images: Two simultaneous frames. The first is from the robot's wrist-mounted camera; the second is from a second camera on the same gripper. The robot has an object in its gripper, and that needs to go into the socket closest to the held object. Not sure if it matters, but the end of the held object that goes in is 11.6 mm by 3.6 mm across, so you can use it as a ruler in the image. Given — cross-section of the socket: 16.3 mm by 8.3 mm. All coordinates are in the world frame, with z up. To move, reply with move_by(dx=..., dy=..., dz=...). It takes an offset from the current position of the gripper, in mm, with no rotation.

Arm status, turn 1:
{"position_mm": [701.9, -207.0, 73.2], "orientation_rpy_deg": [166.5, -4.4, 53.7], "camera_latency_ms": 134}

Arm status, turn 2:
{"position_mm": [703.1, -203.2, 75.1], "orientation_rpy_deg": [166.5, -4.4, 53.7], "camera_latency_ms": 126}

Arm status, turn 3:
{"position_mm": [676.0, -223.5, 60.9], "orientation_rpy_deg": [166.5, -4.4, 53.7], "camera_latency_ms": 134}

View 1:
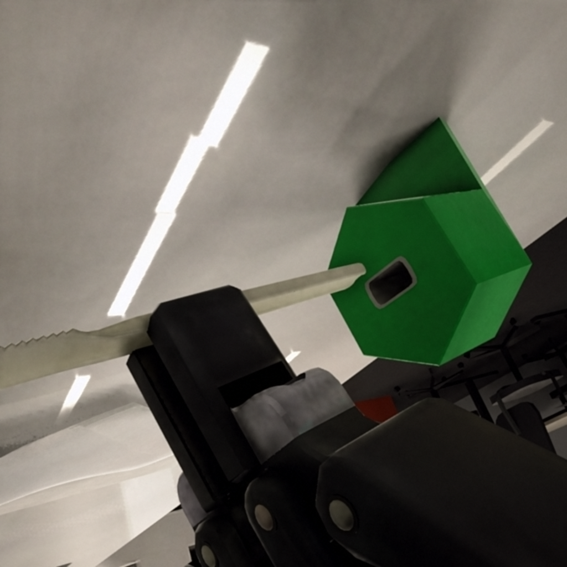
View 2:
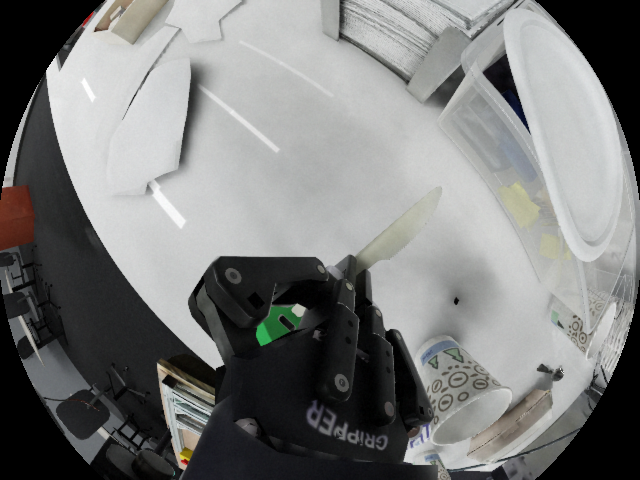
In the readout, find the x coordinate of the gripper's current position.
676.0
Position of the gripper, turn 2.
[703.1, -203.2, 75.1]
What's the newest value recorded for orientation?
[166.5, -4.4, 53.7]
